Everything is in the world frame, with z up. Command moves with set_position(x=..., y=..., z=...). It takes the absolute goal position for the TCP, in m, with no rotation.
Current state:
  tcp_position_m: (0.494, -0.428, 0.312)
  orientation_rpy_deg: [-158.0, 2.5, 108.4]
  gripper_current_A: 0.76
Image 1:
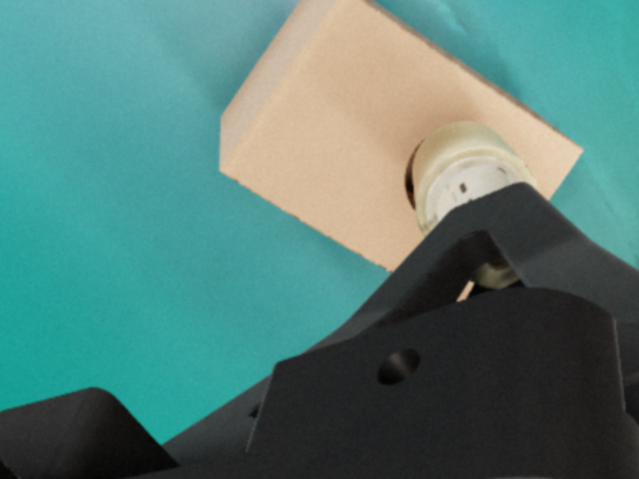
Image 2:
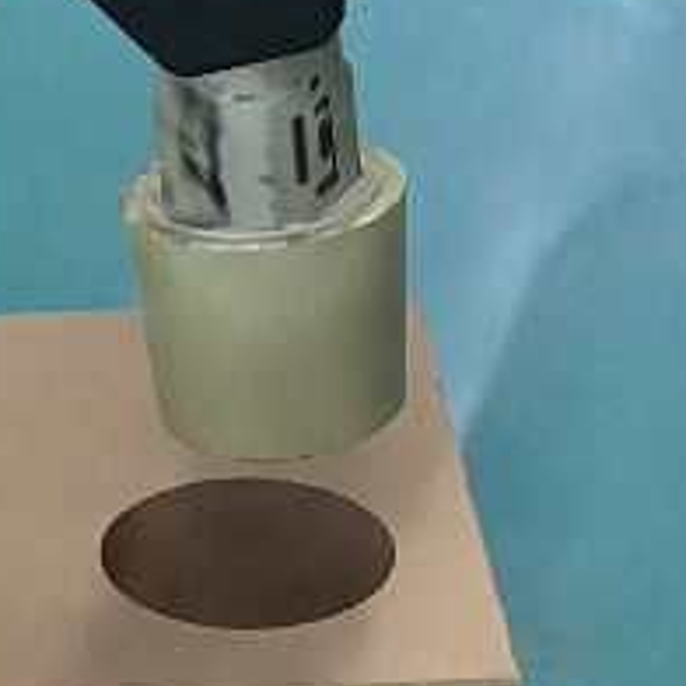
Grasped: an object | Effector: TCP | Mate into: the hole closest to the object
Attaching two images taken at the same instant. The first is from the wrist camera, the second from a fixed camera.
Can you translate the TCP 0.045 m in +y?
set_position(x=0.494, y=-0.383, z=0.312)
